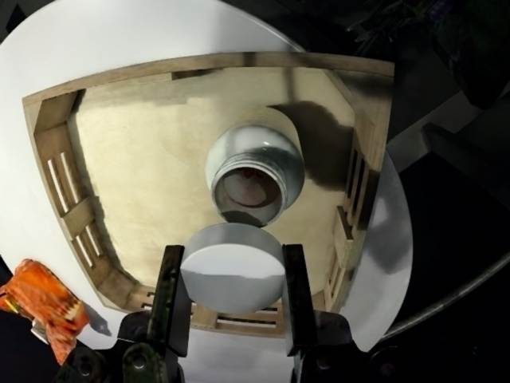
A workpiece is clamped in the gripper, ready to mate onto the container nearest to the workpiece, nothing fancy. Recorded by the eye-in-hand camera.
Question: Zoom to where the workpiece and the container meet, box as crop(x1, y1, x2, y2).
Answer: crop(140, 140, 330, 330)
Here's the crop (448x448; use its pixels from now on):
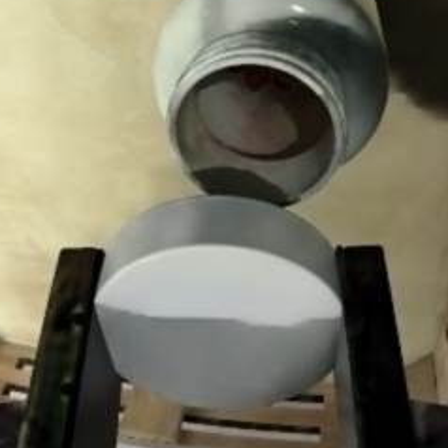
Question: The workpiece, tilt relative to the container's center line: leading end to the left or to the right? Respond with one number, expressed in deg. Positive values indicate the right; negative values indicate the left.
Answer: -8
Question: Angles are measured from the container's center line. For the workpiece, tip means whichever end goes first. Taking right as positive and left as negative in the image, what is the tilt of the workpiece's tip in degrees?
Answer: -8°
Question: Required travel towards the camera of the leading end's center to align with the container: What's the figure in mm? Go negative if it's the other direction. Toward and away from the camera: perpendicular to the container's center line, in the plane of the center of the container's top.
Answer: 12
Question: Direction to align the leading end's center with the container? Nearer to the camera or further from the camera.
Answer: nearer
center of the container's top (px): (252, 138)
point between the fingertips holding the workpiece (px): (223, 279)
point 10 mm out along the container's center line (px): (245, 165)
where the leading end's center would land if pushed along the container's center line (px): (247, 187)
